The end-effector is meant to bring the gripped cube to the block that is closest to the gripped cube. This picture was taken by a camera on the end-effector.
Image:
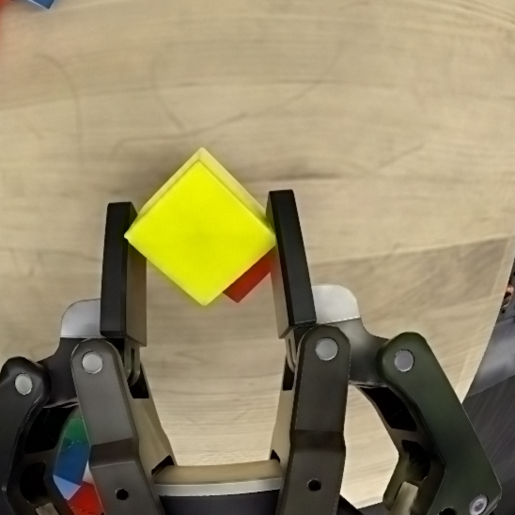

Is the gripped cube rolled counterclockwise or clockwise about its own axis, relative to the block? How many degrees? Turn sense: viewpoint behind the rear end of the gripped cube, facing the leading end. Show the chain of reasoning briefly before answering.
Across its leading end, its midline runs from (171, 176) to (234, 237)
Matched to the block, that would run from (169, 179) to (237, 235)
So it's rolled about 4° clockwise
=> 4 deg clockwise

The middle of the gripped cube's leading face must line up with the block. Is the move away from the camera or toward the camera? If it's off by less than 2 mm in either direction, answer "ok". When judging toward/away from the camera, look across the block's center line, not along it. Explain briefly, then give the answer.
Leading end at (203, 207), block at (234, 257)
Gap along the axis ≈ 5.2 mm
Pushed straight on, it lands at (204, 203)
Its miss has a component of 55.9 px toward the camera
Scale that way ≈ 2.61 px/mm
Offset = 55.9 / 2.61 = 21.4 mm
=> away
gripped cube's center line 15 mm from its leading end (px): (202, 222)
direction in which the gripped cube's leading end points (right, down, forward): [-0.05, -0.26, 0.96]
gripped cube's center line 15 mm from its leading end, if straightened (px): (203, 222)
